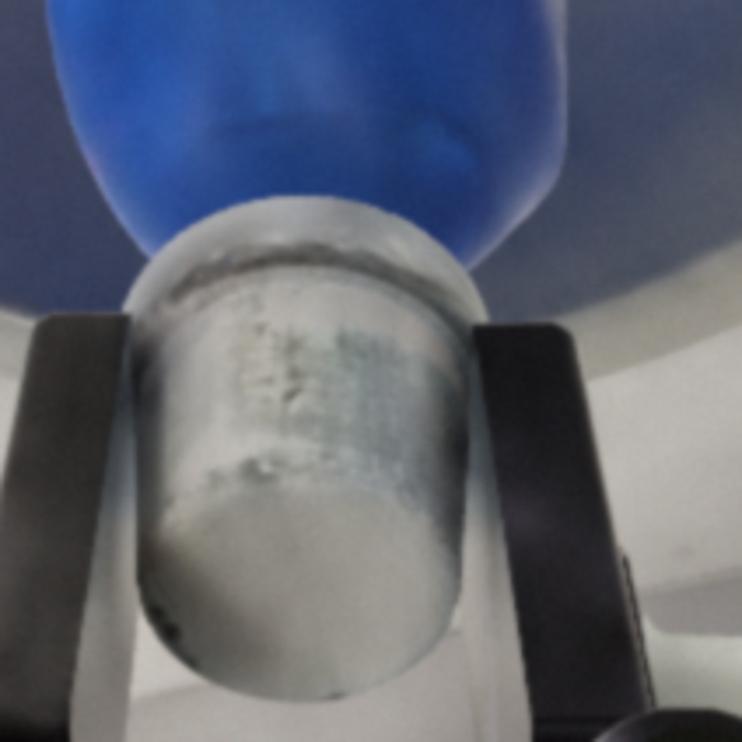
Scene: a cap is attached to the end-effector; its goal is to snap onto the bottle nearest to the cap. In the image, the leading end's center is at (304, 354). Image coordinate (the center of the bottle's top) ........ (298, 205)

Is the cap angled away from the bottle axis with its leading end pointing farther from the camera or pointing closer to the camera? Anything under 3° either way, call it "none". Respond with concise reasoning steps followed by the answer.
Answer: Leading end at (304, 354)
20 mm back along its center line: (299, 544)
If it were straight, that would be at (296, 595)
The difference has a component of 43.5 px closer to the camera
At about 9.72 px/mm, that's 43.5 / 9.72 = 4.5 mm
Its back end leans asin(4.5 / 20) = 13° that way, so its leading end points farther from the camera
Answer: farther
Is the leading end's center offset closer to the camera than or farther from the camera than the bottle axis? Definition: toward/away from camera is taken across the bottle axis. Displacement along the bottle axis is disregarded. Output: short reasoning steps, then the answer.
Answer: Leading end at (304, 354), bottle at (298, 205)
Gap along the axis ≈ 17.3 mm
Pushed straight on, it lands at (309, 178)
Its miss has a component of 27.6 px closer to the camera
Scale that way ≈ 9.91 px/mm
Offset = 27.6 / 9.91 = 2.8 mm
Answer: closer
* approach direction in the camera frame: [0.04, -0.76, 0.64]
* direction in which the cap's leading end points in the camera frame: [0.03, -0.60, 0.80]
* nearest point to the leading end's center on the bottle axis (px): (292, 381)
